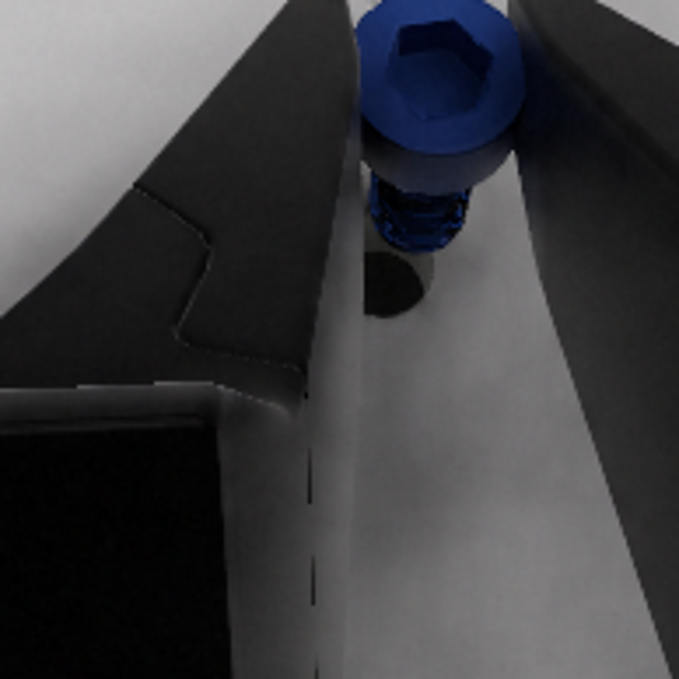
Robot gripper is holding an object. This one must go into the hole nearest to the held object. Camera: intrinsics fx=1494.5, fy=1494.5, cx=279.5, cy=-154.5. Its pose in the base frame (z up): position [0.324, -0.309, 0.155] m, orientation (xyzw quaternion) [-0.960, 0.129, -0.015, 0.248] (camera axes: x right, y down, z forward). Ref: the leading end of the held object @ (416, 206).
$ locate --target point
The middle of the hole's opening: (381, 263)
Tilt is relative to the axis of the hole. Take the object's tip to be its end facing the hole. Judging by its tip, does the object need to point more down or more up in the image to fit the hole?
up
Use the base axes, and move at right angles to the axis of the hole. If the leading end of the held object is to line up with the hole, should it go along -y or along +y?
-y
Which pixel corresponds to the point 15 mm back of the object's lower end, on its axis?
(426, 139)
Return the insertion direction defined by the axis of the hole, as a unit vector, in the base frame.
[0.00, 0.00, -1.00]
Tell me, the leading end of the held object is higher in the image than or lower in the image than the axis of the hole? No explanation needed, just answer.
higher
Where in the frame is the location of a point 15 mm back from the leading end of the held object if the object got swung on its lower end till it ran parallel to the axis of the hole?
(425, 153)
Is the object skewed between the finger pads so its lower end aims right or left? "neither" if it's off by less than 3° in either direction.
neither
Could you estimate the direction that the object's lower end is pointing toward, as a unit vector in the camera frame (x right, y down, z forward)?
[0.03, 0.55, 0.84]
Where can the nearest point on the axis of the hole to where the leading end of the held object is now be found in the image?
(383, 248)
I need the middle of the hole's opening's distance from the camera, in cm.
13.7 cm
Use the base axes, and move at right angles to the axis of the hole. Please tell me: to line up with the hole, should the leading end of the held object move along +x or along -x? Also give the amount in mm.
3.8 mm -x
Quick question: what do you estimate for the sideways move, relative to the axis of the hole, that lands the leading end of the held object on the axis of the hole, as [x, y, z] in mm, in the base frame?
[-3.8, -2.7, 0.0]
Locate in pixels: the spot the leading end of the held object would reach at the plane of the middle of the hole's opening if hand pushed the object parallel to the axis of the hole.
(414, 222)
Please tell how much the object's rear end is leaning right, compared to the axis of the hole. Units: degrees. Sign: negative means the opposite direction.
1
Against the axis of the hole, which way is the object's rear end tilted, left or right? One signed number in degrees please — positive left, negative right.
-1
